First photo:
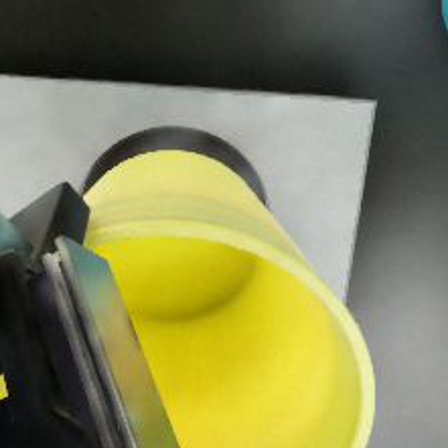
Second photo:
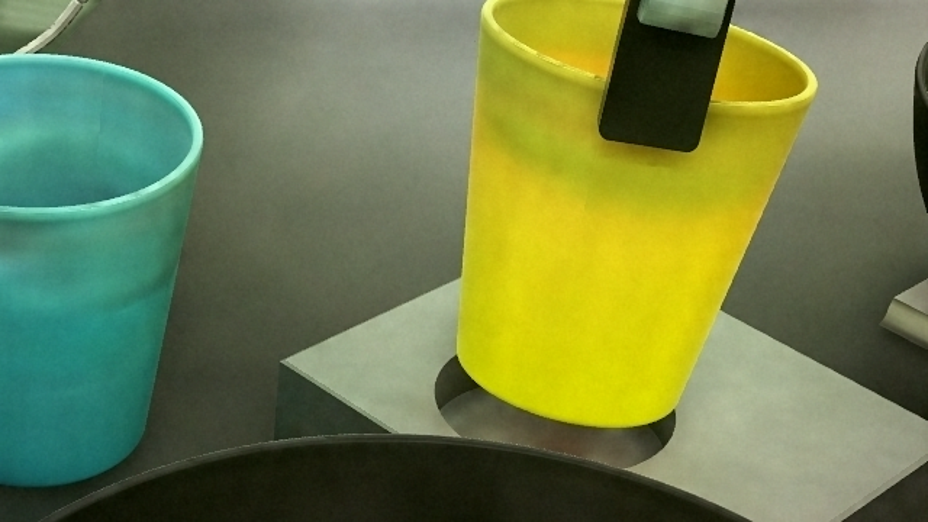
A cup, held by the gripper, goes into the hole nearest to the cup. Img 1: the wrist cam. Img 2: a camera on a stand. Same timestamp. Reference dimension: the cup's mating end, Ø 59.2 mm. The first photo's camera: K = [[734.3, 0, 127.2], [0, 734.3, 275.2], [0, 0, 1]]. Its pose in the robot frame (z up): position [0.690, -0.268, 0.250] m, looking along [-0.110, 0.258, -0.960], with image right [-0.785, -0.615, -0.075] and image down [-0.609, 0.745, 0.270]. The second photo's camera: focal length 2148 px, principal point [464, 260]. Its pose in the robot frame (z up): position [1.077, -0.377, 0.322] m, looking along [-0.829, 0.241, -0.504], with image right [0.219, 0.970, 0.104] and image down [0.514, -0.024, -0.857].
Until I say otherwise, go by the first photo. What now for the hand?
Swing the cup's back end 9.7° up in the image, pivoting on its leading end. Move the cup 3 mm up in the image. Then guide it straight in.
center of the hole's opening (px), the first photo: [171, 224]
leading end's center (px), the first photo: [170, 239]
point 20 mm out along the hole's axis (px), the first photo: [170, 239]
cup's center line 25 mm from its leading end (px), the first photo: [169, 275]
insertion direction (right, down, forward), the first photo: [0.07, -0.27, 0.96]
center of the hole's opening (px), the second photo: [555, 401]
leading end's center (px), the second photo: [566, 376]
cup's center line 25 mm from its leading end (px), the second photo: [588, 283]
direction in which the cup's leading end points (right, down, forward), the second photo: [-0.20, 0.91, 0.37]
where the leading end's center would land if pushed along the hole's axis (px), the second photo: [563, 397]
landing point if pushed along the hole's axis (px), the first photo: [170, 234]
